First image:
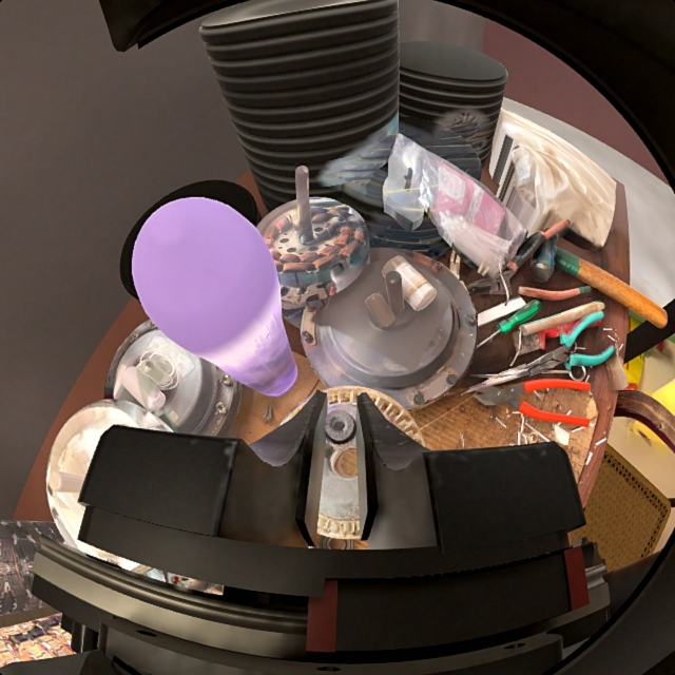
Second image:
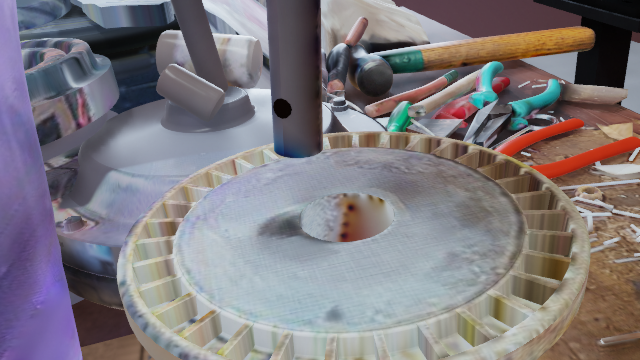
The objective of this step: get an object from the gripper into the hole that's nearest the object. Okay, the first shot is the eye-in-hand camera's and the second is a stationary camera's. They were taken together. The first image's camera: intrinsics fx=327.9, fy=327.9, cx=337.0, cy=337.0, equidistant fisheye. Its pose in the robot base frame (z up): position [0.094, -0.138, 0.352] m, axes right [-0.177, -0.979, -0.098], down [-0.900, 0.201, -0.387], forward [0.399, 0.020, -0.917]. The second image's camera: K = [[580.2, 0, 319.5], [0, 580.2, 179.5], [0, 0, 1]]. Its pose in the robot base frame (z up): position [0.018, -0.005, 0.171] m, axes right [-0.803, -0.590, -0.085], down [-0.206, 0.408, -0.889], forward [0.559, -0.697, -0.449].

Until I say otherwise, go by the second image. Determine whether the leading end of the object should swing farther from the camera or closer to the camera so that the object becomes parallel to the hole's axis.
farther

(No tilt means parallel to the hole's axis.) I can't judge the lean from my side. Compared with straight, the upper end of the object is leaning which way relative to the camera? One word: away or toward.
away

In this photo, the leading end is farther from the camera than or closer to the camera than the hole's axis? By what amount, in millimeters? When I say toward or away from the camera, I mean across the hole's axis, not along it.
9 mm farther

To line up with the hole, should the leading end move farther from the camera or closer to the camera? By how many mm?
9 mm closer

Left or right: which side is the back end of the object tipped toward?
Right

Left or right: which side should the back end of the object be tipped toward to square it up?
Left
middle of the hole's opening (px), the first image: [347, 462]
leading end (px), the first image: [341, 442]
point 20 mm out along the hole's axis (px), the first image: [345, 461]
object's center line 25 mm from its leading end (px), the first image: [340, 440]
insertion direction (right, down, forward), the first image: [0.10, 0.39, 0.92]
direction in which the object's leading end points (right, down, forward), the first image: [0.02, 0.38, 0.93]
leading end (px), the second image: [298, 149]
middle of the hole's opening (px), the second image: [346, 215]
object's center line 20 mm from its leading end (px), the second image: [296, 80]
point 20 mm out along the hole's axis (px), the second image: [341, 151]
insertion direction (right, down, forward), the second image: [0.09, 0.89, 0.45]
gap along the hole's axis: 18 mm
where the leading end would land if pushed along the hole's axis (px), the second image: [304, 204]
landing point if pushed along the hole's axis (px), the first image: [343, 444]

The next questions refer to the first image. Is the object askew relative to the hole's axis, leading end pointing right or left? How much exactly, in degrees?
5° left

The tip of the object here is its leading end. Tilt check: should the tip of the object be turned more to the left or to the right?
right
